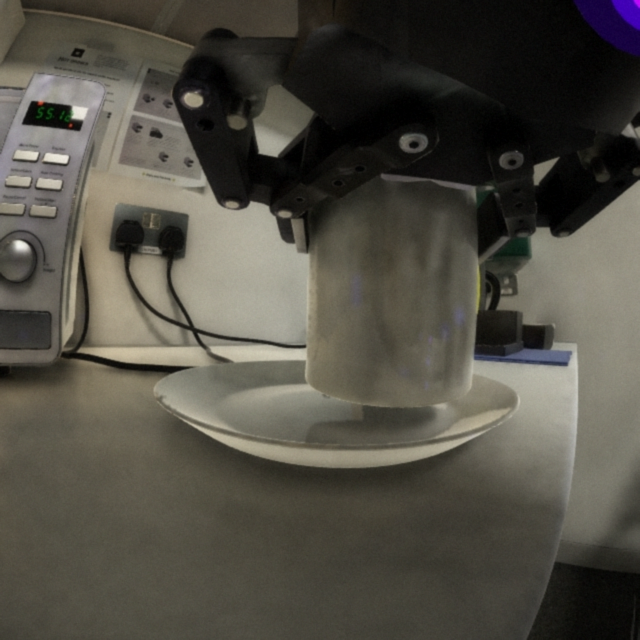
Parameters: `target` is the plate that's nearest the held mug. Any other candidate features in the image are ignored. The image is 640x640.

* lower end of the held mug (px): (388, 379)
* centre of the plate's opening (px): (337, 380)
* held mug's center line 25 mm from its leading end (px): (391, 329)
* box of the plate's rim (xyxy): [159, 360, 513, 443]
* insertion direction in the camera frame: [-0.03, 1.00, -0.01]
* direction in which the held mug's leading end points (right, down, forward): [-0.02, 1.00, 0.08]
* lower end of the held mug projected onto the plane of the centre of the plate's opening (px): (388, 387)
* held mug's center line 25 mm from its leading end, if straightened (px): (390, 329)
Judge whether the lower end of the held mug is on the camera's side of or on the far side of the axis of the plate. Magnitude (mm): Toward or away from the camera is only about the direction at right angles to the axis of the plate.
Unclear from this view: somewhere between 17.0 mm to the camera's side and 5.0 mm to the camera's side. A closer look or another angle would help.
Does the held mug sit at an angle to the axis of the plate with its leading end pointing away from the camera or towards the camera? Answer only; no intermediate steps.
away
